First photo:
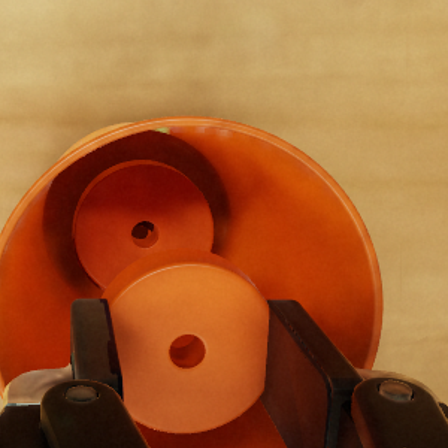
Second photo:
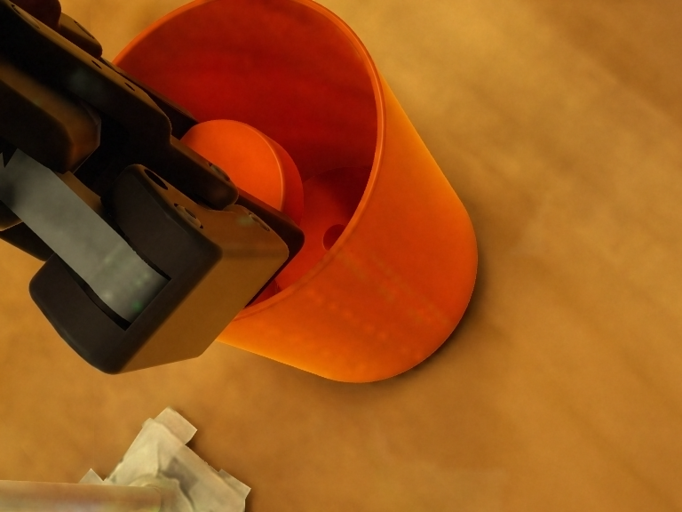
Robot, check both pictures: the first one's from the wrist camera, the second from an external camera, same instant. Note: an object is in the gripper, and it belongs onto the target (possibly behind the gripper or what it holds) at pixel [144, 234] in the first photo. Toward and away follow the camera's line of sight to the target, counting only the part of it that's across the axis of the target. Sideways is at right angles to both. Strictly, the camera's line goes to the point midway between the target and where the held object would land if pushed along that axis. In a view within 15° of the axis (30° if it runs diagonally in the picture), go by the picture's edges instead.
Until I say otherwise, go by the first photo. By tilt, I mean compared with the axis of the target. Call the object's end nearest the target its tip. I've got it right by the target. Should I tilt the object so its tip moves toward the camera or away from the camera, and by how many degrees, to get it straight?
Tip away from the camera, 4°
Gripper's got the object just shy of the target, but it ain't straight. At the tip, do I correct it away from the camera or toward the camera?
Away
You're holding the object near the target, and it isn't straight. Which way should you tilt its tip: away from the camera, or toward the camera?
away
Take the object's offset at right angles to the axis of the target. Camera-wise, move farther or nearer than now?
Nearer
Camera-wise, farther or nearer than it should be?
Farther
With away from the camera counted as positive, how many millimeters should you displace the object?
-10 mm
